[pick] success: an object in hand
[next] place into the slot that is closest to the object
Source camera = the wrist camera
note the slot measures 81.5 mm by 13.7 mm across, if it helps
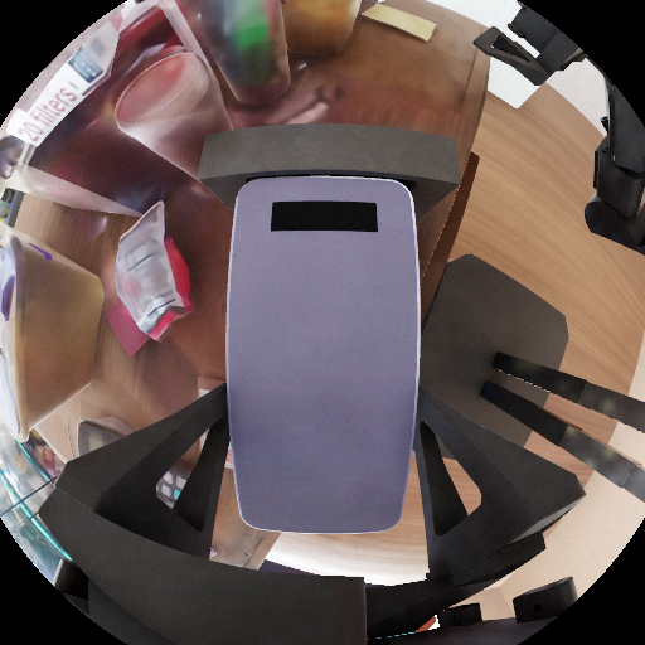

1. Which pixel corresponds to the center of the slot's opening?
(331, 180)
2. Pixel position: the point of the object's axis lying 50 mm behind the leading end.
(323, 286)
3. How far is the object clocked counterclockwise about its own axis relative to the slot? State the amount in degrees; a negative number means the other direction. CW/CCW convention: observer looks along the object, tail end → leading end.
0
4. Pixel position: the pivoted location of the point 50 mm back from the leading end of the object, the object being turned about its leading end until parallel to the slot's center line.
(322, 287)
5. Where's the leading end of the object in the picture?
(324, 180)
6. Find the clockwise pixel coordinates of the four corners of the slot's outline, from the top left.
(243, 177), (419, 181), (411, 192), (251, 189)
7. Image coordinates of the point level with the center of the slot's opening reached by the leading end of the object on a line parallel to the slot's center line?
(324, 177)
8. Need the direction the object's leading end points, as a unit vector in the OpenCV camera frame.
[0.01, -1.00, 0.03]
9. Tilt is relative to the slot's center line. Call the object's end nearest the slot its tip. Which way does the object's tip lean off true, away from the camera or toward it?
Away
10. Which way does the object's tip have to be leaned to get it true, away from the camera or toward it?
Toward
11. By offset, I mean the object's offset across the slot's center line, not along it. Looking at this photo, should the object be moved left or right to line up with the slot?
It should be moved right.
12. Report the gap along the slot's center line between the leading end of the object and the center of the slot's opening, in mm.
2 mm
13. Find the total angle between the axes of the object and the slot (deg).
6 degrees
